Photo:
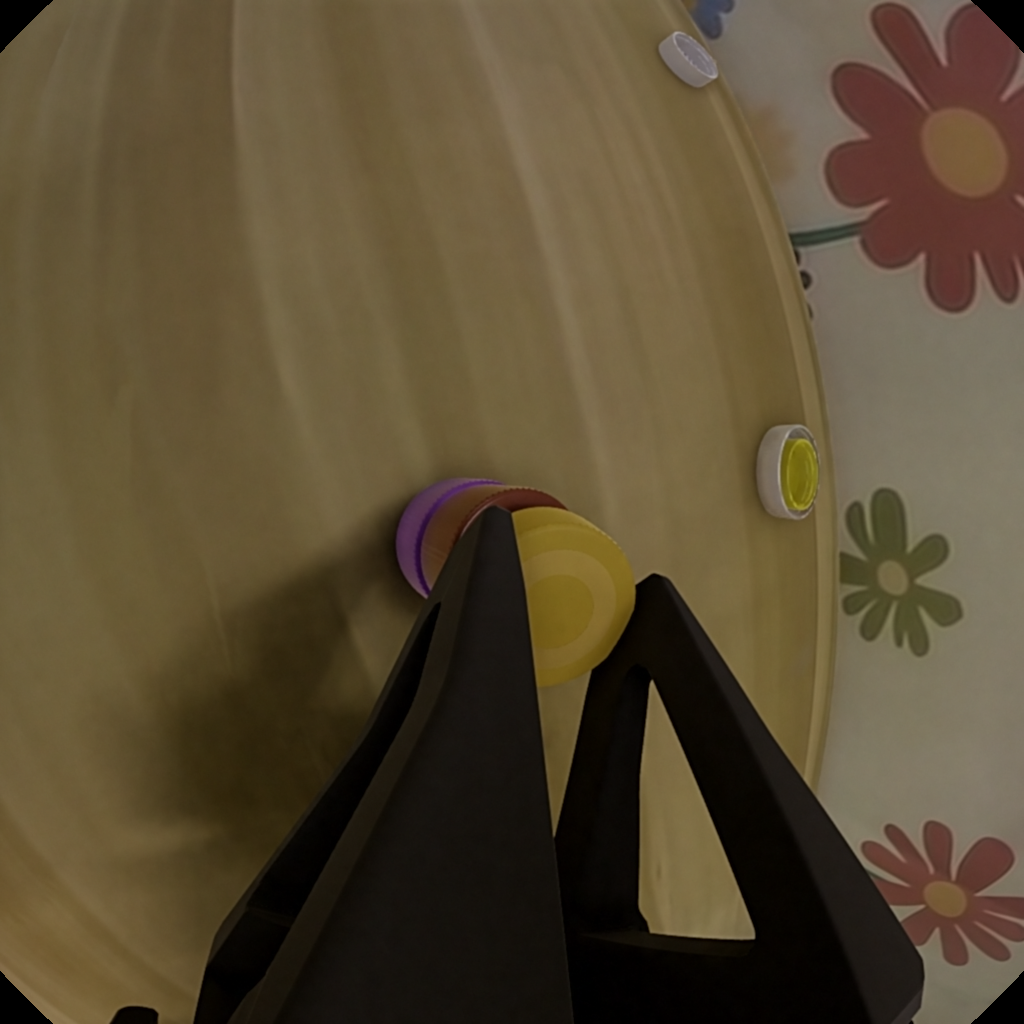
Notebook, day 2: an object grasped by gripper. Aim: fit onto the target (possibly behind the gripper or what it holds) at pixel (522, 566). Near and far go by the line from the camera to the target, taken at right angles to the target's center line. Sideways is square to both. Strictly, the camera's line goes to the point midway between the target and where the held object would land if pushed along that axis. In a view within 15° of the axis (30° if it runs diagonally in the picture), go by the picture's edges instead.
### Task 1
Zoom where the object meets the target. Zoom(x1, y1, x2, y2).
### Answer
zoom(340, 430, 640, 730)
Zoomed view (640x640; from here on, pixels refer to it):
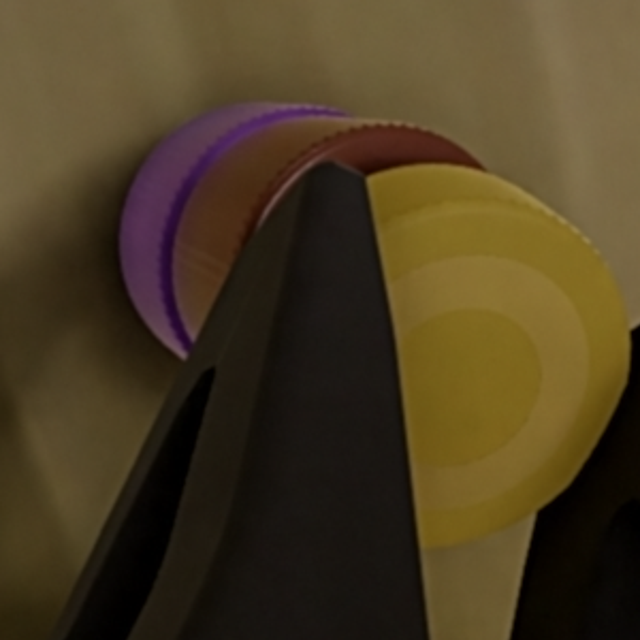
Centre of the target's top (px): [389, 290]
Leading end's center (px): [419, 336]
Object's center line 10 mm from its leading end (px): [458, 388]
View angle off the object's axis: 29 degrees
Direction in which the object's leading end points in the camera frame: [-0.24, -0.24, 0.94]
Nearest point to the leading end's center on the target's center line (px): [422, 302]

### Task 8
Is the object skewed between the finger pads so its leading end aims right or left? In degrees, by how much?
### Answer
0 degrees

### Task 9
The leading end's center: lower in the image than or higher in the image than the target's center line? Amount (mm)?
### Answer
Lower, 2.7 mm

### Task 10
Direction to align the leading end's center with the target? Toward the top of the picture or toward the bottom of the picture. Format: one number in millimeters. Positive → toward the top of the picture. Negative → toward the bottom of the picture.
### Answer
2.7

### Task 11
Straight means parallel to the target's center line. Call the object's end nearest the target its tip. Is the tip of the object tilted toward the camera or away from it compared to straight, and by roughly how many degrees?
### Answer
Away from the camera, 8°

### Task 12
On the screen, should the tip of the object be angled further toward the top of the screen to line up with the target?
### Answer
No
